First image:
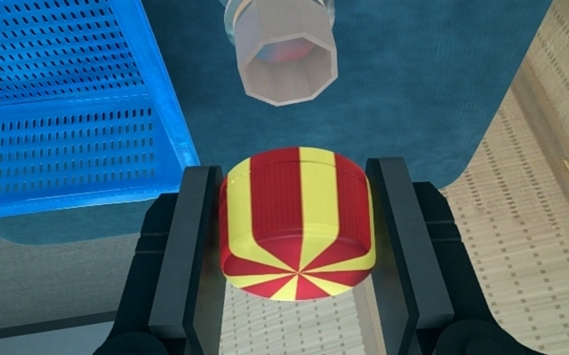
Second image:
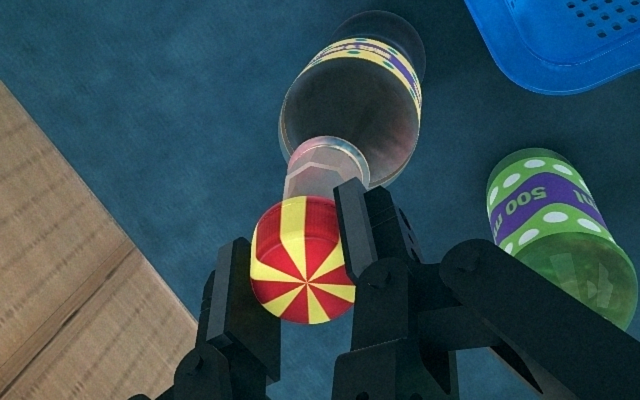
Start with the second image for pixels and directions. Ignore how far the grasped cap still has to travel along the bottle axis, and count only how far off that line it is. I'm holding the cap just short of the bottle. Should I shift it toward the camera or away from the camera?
I should shift it away from the camera.
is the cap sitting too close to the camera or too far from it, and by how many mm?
too close to the camera, 2.6 mm
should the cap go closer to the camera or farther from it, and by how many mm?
farther from the camera, 2.6 mm
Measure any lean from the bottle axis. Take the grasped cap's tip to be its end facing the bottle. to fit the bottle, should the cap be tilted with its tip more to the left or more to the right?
right
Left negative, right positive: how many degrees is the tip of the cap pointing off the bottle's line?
-9.7°
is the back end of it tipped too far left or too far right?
right
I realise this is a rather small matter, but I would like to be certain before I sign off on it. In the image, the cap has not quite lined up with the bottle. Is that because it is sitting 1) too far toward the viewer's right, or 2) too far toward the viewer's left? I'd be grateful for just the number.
1
